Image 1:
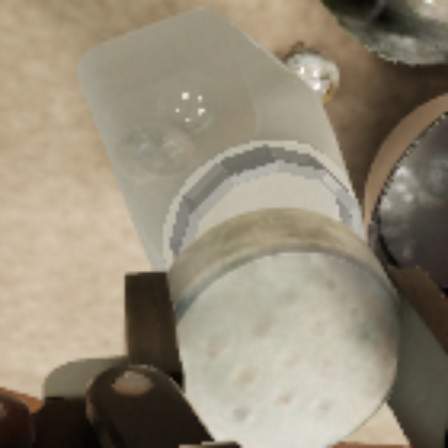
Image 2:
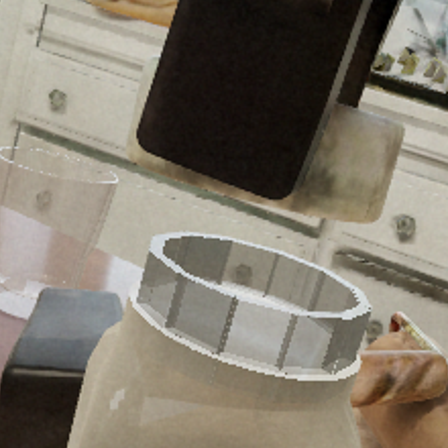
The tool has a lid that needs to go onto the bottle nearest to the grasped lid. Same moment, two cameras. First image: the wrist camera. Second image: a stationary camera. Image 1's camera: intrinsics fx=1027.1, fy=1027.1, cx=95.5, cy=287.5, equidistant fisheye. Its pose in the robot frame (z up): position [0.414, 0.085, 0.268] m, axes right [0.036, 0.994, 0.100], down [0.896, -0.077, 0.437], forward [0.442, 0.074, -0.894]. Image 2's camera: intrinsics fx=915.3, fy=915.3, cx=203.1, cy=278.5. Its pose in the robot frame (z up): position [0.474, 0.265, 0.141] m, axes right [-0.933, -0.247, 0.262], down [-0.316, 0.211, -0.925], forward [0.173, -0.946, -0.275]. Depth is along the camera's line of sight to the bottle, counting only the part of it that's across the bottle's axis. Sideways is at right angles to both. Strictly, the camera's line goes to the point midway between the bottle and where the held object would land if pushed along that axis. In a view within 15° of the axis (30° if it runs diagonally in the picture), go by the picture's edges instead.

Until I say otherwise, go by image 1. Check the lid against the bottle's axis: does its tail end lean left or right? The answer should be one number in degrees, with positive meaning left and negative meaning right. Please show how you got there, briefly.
Leading end at (270, 312)
10 mm back along its center line: (280, 343)
If it were straight, that would be at (285, 340)
The difference has a component of 5.3 px left
At about 6.12 px/mm, that's 5.3 / 6.12 = 0.9 mm
Its tail end leans asin(0.9 / 10) = 5° that way, so its leading end points right
So: 5
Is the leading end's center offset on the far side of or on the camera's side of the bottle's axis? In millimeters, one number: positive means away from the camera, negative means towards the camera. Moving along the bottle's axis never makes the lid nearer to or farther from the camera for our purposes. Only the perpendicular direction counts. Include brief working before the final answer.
Image 1: leading end at (270, 312), bottle at (275, 255)
Image 2: leading end at (249, 188), bottle at (260, 271)
Let g be the gap along the axis, d the offset away from image 1's camera, and s the offset to the right in image 1
s ≈ -5.9 mm
In image 1 it looks 8.0 mm out along the axis: 0.48 g + 0.88 d + 0.03 s = 8.0
In image 2 it looks 11.7 mm out along the axis: 0.97 g - 0.09 d - 0.23 s = 11.7
Solving: g = 11.0 mm, d = 3.3 mm
So: 3.3
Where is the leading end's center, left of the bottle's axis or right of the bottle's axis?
Left
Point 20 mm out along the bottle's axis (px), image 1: (306, 305)
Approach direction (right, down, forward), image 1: [-0.10, -0.44, 0.89]
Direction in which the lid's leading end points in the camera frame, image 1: [-0.02, -0.48, 0.88]
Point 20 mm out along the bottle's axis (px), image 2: (298, 144)
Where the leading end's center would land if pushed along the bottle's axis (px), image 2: (230, 255)
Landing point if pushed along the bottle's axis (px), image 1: (255, 285)
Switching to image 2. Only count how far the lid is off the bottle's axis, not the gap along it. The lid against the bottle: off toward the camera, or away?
away
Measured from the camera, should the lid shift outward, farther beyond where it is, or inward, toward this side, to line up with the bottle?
Inward
